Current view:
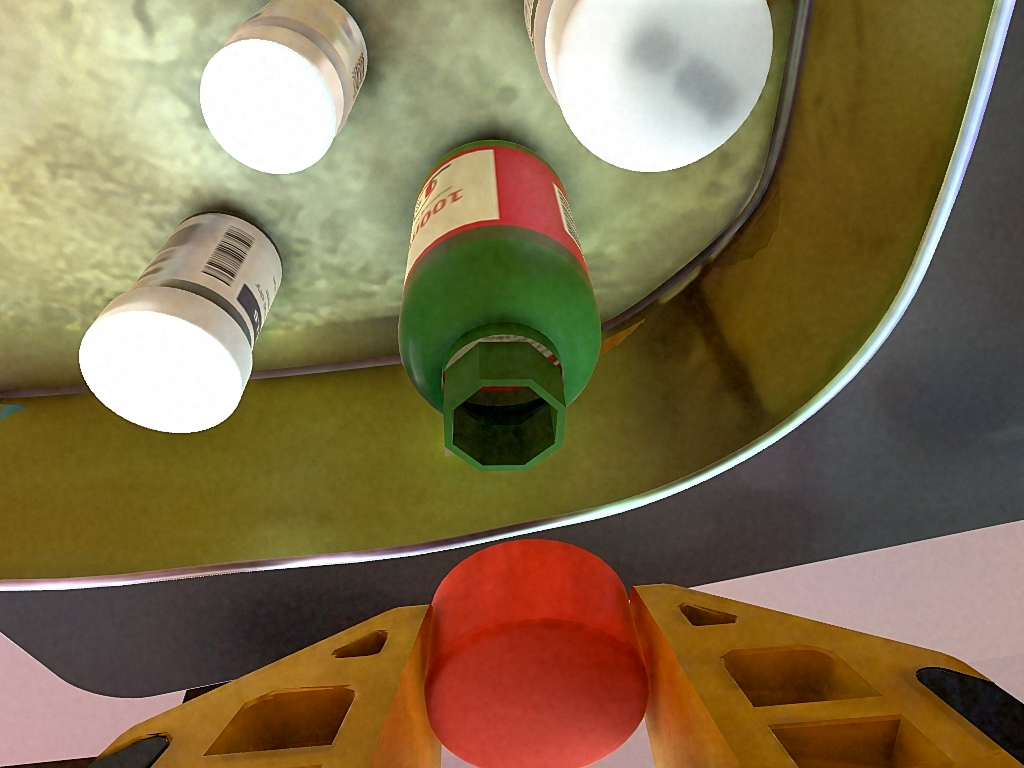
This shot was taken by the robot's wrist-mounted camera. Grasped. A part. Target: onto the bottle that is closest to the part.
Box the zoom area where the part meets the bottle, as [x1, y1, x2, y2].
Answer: [330, 228, 870, 768]
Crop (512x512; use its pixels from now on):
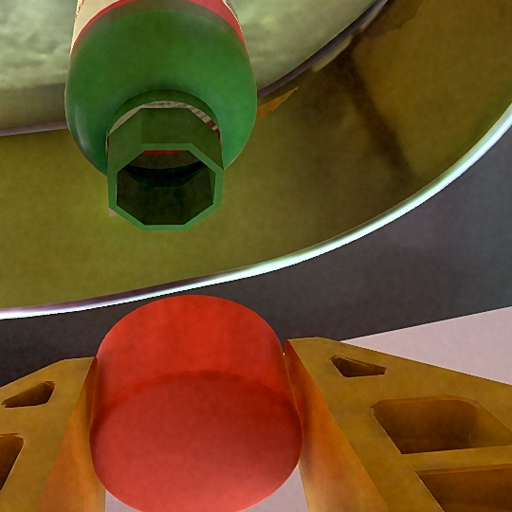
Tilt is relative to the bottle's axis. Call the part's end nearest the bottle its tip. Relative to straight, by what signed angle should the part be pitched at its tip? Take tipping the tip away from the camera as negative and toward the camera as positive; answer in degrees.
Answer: +11°
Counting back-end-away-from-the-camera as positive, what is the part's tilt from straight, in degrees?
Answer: -11 degrees
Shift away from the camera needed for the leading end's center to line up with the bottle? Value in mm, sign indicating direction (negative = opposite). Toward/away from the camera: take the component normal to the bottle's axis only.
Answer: -5.1
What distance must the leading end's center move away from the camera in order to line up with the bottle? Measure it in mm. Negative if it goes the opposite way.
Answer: -5.1
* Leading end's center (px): (189, 367)
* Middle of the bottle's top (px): (164, 189)
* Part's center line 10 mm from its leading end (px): (194, 424)
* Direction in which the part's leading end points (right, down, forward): [-0.04, -0.44, 0.90]
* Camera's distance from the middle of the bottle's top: 12.0 cm
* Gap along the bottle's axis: 33.5 mm
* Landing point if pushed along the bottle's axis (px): (177, 209)
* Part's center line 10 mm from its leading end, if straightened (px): (194, 433)
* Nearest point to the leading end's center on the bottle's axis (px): (174, 347)
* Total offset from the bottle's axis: 5.5 mm
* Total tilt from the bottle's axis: 11°
